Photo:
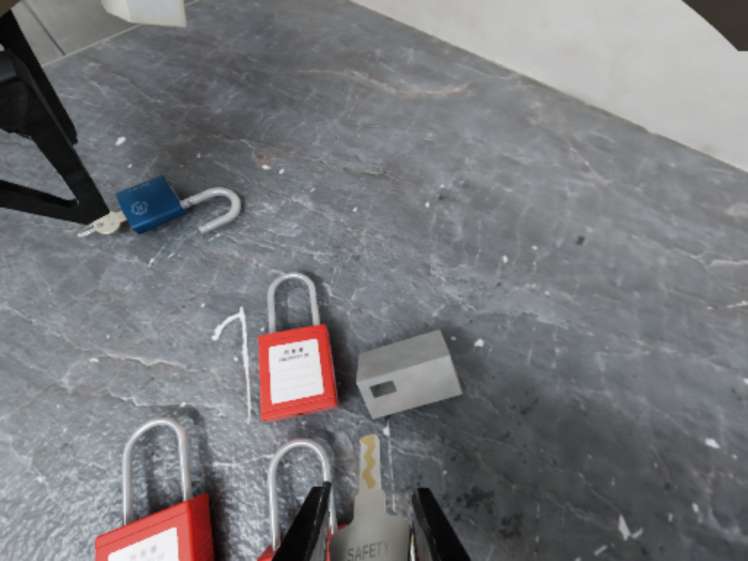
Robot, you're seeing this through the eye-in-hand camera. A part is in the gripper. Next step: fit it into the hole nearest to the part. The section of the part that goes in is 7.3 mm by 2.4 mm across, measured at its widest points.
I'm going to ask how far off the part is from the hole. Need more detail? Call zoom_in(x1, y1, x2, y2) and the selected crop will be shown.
zoom_in(280, 340, 460, 520)
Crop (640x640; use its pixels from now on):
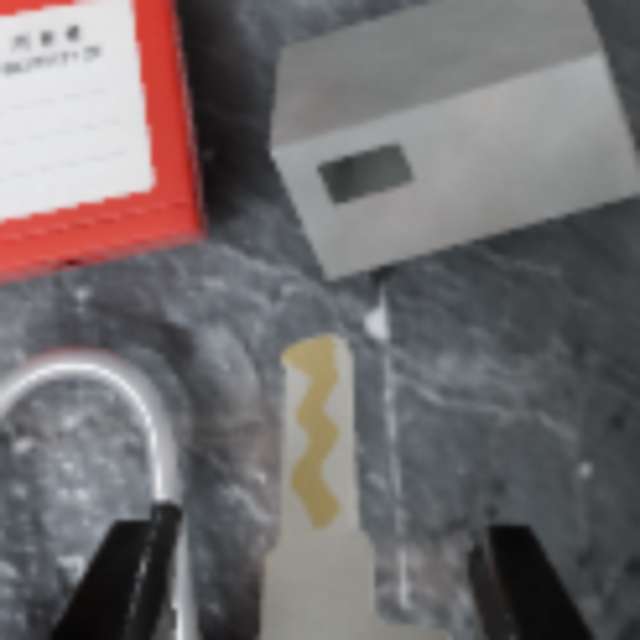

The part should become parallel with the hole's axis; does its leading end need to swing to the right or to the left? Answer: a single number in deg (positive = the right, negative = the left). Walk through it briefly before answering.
Leading end at x=316, y=343
20 mm back along its center line: x=316, y=519
If it were straight, that would be at x=310, y=518
The difference has a component of 5.9 px to the right
At about 10.93 px/mm, that's 5.9 / 10.93 = 0.5 mm
Its tail end leans asin(0.5 / 20) = 1° that way, so its leading end points to the left
Answer: 1

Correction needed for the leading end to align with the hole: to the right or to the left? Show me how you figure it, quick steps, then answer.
Leading end at x=316, y=343, hole at x=366, y=173
Gap along the axis ≈ 30.9 mm
Pushed straight in, it lands at x=323, y=162
Its miss has a component of 42.8 px to the left
Scale that way ≈ 7.33 px/mm
Offset = 42.8 / 7.33 = 5.8 mm
Answer: Right

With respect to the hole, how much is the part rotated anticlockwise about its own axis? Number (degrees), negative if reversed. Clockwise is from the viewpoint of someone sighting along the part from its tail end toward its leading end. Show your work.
Across its leading end, its midline runs from x=286, y=351 to x=347, y=335
Matched to the hole, that would run from x=286, y=352 to x=346, y=335
So it's rolled about 2° clockwise
Answer: -2
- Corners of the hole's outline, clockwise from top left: x=315, y=165, x=399, y=140, x=415, y=182, x=333, y=205
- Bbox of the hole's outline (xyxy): [315, 140, 415, 205]
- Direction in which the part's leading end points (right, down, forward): [-0.01, -0.32, 0.95]
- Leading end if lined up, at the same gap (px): x=369, y=357
